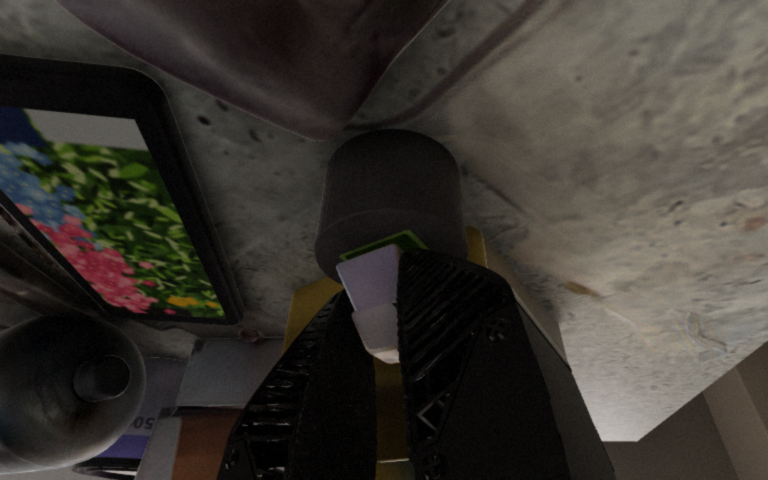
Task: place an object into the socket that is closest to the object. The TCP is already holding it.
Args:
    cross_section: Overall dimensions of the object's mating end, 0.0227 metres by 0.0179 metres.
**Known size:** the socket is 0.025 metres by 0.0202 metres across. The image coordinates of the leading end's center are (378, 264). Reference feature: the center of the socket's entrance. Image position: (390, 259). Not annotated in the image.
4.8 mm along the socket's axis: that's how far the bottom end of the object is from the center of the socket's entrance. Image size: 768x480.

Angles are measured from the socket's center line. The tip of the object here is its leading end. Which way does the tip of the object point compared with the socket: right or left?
Left
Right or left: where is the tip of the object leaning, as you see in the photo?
left
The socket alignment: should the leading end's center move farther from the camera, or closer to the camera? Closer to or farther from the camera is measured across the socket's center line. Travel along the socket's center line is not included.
farther
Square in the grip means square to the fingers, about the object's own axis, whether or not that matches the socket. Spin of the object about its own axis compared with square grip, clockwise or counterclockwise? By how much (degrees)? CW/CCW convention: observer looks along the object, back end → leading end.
7.2 degrees clockwise
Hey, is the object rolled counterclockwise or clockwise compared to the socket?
clockwise
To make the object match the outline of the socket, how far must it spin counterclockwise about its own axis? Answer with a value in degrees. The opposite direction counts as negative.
6.5
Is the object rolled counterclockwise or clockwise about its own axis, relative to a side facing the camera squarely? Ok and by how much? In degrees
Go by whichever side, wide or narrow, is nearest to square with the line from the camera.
25.2 degrees counterclockwise
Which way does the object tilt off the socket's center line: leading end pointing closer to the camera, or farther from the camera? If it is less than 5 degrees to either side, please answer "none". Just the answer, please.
none
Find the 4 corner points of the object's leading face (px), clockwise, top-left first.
(334, 263), (396, 240), (419, 265), (362, 285)
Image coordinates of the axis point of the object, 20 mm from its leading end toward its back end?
(383, 320)
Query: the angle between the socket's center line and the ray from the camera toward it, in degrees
56.4
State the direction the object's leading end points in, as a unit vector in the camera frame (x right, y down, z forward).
[-0.09, -0.81, 0.58]
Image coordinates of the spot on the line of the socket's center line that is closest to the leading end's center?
(390, 271)
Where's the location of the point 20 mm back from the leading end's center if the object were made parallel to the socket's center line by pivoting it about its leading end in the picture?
(375, 320)
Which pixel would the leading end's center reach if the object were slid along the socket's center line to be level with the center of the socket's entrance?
(378, 252)
